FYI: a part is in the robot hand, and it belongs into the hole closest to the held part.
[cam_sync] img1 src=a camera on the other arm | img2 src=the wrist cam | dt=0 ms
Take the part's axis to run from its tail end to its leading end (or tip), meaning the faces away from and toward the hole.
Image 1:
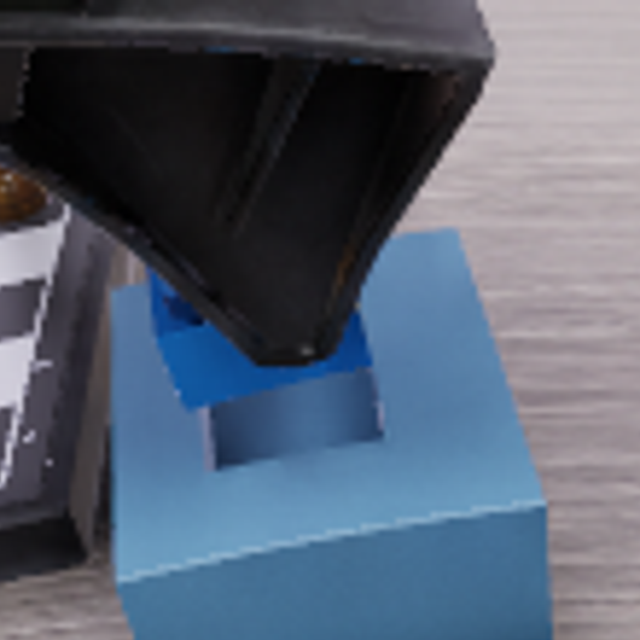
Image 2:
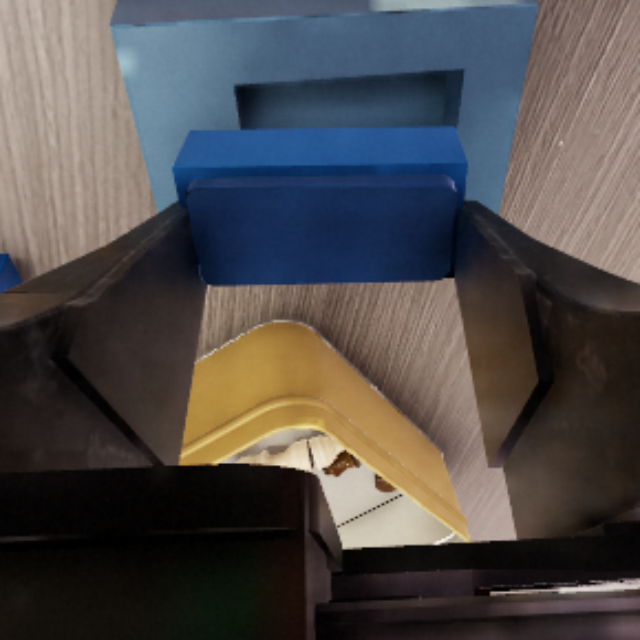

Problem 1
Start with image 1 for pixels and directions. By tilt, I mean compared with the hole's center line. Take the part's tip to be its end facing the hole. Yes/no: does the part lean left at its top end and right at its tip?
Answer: yes
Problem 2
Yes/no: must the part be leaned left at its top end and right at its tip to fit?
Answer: no
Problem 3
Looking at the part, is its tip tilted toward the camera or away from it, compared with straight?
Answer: away
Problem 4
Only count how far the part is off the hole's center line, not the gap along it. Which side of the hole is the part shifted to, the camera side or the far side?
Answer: The camera side, 13 mm.
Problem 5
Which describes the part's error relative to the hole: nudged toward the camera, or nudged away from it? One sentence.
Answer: It's nudged toward the camera.
